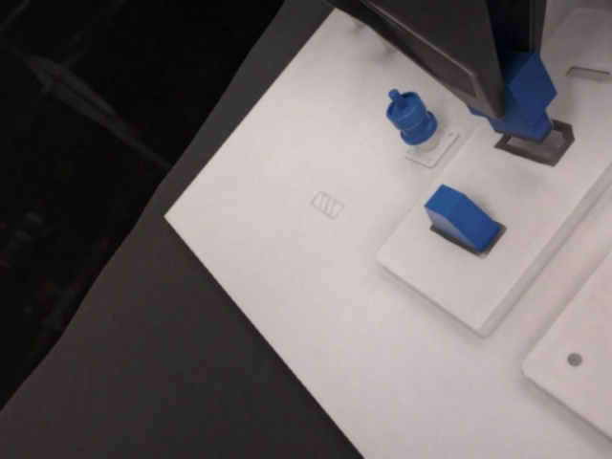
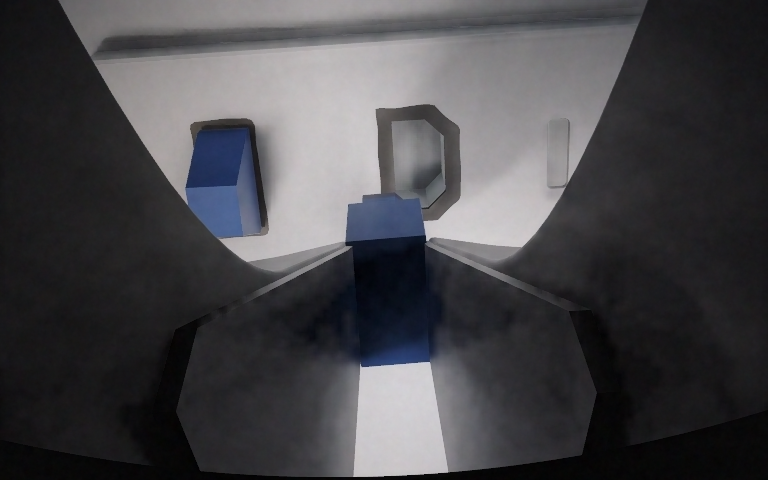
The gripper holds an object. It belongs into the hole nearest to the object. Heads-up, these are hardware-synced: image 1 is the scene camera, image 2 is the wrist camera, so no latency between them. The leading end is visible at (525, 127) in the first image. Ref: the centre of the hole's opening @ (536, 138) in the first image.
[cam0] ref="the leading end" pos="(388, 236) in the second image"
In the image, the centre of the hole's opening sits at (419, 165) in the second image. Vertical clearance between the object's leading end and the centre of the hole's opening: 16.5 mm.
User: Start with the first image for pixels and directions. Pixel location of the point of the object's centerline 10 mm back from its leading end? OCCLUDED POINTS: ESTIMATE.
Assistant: (512, 105)
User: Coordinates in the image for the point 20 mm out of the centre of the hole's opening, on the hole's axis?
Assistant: (514, 97)
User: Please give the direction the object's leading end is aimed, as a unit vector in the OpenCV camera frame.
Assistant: [0.60, 0.52, 0.60]
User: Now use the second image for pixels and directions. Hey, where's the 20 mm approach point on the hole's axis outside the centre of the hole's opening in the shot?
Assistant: (424, 203)
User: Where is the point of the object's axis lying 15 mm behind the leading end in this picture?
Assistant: (390, 271)
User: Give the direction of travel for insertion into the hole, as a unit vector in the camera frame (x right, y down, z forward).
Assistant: [-0.01, -0.41, 0.91]
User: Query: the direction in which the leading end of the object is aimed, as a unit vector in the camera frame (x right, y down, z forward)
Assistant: [-0.01, -0.38, 0.93]
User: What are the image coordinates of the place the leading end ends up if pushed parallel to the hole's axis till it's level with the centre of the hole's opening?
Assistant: (387, 203)
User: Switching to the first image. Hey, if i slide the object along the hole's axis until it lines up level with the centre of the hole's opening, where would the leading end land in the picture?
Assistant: (543, 160)
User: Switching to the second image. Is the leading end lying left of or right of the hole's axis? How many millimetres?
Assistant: left, 6.8 mm
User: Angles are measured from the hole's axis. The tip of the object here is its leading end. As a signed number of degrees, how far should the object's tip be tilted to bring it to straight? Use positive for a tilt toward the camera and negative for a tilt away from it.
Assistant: +1.9°
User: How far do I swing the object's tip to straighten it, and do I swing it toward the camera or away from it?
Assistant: 1.9°, toward the camera
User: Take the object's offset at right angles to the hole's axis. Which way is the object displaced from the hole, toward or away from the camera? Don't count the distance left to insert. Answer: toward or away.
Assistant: away
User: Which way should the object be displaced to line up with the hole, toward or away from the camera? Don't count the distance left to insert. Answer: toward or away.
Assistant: toward
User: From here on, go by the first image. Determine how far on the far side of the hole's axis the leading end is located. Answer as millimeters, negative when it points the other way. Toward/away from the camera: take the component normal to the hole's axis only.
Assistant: -9.9
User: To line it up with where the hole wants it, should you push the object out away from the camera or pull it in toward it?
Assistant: Push out
